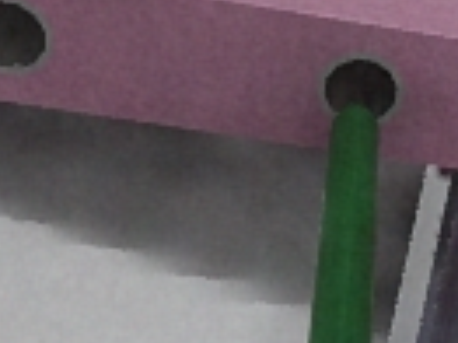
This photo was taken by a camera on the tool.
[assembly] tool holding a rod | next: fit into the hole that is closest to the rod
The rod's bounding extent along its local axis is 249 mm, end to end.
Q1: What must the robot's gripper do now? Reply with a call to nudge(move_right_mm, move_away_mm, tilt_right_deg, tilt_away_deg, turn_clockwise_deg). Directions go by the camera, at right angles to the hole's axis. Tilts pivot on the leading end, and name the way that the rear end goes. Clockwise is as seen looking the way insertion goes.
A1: nudge(0.6, -3.0, 1, 1, 0)
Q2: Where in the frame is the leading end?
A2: (356, 108)
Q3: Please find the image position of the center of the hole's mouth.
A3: (360, 91)
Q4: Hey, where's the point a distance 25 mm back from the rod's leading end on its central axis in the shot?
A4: (351, 182)
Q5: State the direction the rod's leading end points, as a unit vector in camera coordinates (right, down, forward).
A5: [-0.02, -0.55, 0.84]
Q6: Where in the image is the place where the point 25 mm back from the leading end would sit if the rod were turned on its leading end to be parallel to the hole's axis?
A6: (353, 184)
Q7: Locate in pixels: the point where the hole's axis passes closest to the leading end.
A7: (360, 94)
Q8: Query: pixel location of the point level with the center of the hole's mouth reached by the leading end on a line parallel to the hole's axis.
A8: (356, 104)
